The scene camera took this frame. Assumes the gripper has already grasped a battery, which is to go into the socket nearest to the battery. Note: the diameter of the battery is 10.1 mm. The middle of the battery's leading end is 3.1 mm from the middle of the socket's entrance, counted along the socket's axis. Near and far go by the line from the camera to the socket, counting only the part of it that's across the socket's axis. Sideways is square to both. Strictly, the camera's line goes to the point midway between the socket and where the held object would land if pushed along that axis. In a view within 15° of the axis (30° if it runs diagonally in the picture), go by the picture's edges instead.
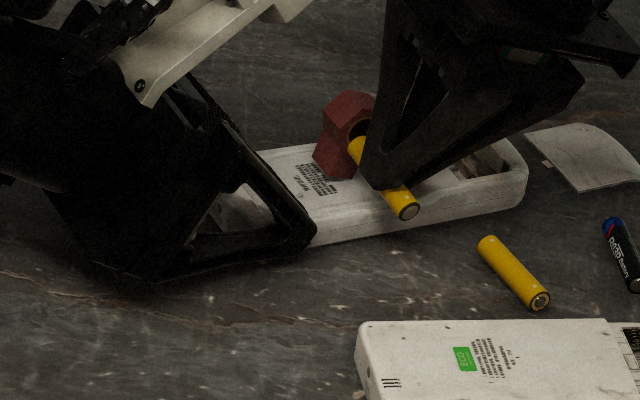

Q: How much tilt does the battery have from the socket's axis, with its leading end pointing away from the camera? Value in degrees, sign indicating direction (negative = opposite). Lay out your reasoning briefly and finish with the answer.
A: If it were straight, the battery would be seen about 45° from end-on
It's seen about 56° from end-on
Its back end leans 56 - 45 = 11° further from the camera, so its leading end points nearer to the camera
So: -11
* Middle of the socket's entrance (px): [363, 132]
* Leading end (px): [356, 142]
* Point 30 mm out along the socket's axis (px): [397, 171]
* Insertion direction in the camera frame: [-0.46, -0.55, 0.70]
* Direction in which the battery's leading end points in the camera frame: [-0.50, -0.67, 0.55]
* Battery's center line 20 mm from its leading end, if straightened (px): [379, 168]
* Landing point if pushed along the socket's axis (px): [352, 138]
